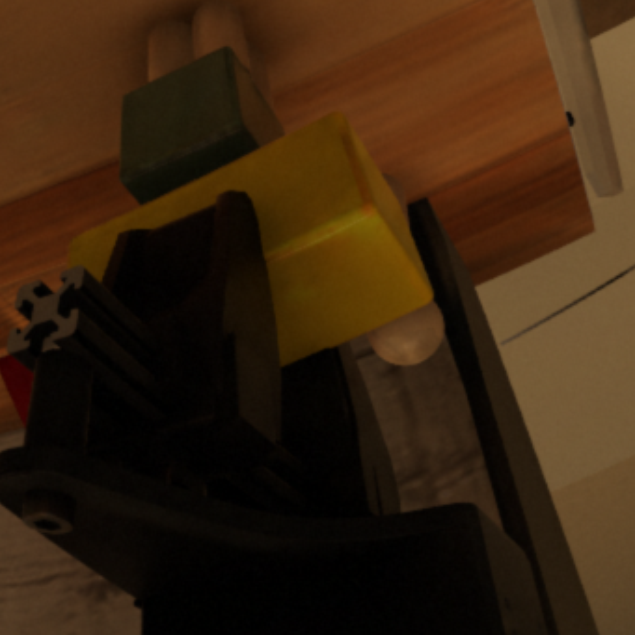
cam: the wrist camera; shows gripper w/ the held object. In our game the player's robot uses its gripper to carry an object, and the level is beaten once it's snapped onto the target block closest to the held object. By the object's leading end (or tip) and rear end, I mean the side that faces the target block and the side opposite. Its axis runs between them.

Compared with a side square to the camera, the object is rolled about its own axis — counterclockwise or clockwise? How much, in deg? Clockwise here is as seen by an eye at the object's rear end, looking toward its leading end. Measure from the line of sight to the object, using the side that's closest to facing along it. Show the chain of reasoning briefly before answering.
Across its leading end, its midline runs from x=106, y=279 to x=370, y=154
Square to the camera, that would run from x=83, y=239 to x=383, y=198
So it's rolled about 23° counterclockwise
Answer: Counterclockwise, 23°

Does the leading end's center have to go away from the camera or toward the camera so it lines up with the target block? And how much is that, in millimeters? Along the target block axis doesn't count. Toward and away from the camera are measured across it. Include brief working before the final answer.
Leading end at x=233, y=221, target block at x=212, y=198
Gap along the axis ≈ 7.6 mm
Pushed straight on, it lands at x=230, y=195
Its miss has a component of 0.6 px toward the camera
Scale that way ≈ 3.51 px/mm
Offset = 0.6 / 3.51 = 0.2 mm
Answer: Away, 0.2 mm

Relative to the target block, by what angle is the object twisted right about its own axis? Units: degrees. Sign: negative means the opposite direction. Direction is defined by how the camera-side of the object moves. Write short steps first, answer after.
Across its leading end, its midline runs from x=106, y=279 to x=370, y=154
Matched to the target block, that would run from x=104, y=276 to x=372, y=157
So it's rolled about 2° left
Answer: -2
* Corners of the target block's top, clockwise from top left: x=115, y=179, x=242, y=122, x=305, y=214, x=187, y=263
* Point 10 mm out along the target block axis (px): x=216, y=233
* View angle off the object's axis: 43°
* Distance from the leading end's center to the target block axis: 3.6 mm
